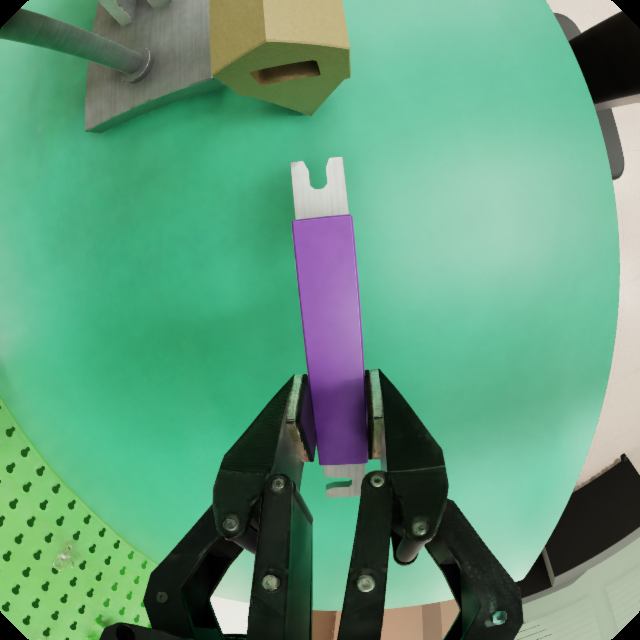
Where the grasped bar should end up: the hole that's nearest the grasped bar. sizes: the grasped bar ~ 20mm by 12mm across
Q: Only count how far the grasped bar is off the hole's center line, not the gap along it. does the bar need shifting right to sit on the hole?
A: no
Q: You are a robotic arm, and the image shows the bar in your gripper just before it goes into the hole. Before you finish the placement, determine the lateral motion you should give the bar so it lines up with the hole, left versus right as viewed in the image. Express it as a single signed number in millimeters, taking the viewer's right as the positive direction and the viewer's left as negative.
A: -7 mm
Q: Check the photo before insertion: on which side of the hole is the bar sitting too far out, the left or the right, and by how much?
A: The right, 7 mm
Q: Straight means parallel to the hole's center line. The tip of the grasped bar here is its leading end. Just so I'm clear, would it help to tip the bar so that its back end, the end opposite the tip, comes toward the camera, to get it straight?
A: No
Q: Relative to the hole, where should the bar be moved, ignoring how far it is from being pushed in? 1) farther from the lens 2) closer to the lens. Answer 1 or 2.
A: 2
